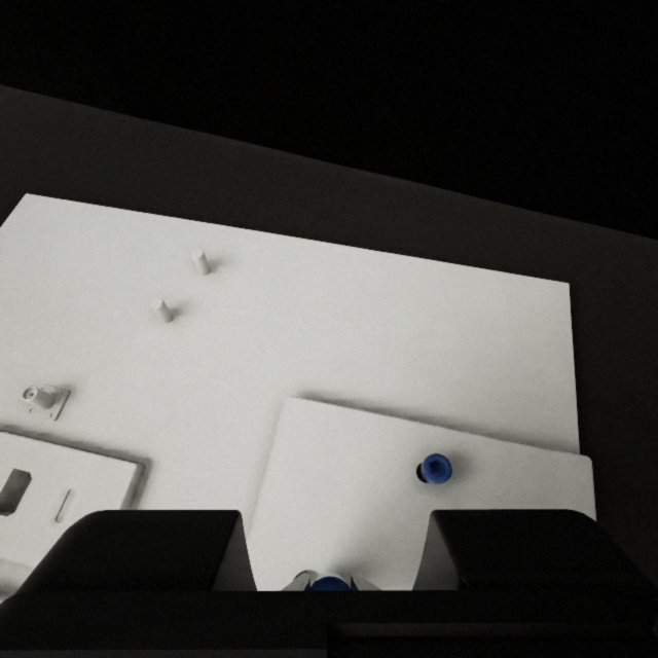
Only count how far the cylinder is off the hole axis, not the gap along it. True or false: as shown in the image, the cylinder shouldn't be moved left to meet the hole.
False
